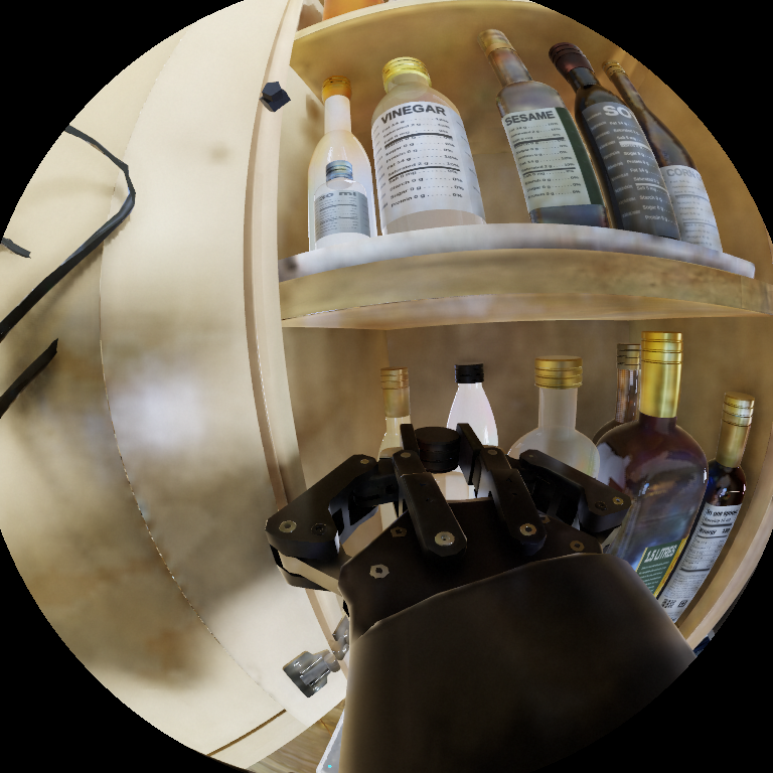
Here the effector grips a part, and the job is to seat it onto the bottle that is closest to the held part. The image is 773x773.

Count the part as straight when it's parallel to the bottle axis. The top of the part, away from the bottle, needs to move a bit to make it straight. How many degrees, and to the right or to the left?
5.2° to the left
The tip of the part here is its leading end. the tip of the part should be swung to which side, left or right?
right
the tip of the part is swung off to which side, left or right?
left
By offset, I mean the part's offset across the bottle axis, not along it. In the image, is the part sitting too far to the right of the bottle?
No
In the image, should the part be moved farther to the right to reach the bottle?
Yes
